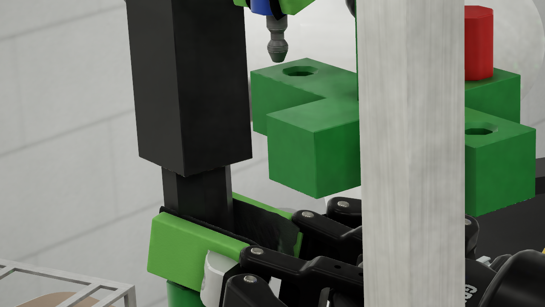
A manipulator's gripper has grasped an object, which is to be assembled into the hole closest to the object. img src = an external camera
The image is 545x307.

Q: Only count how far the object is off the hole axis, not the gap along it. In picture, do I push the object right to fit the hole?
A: Yes
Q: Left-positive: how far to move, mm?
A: -7.1 mm
